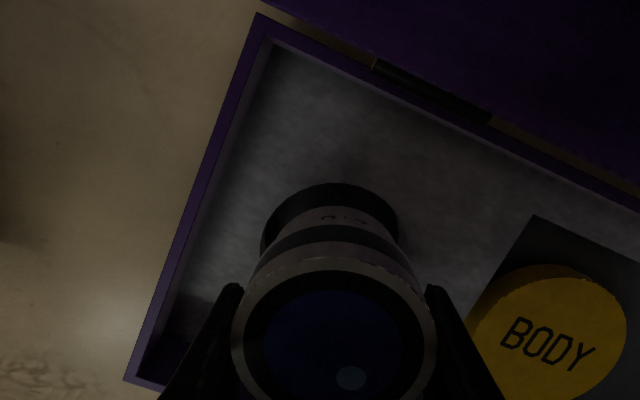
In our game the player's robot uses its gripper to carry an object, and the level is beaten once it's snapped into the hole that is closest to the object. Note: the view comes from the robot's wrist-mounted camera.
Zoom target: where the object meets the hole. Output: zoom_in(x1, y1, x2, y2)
zoom_in(220, 130, 490, 400)
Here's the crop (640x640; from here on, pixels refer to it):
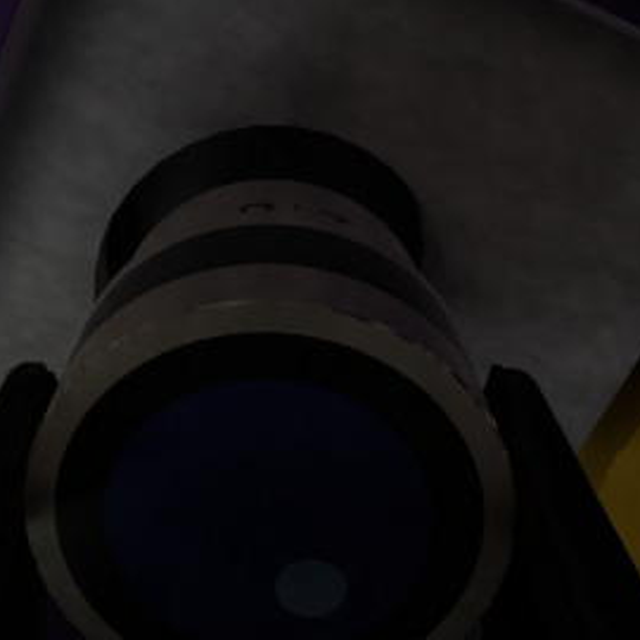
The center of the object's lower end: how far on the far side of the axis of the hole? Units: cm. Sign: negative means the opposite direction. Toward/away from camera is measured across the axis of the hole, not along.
0.3
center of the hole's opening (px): [269, 295]
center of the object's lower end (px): [271, 323]
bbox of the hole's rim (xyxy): [95, 126, 443, 445]
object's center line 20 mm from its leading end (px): [269, 392]
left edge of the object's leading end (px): [120, 336]
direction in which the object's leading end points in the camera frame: [0.05, -0.30, 0.95]
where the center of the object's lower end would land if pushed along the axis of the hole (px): [269, 309]
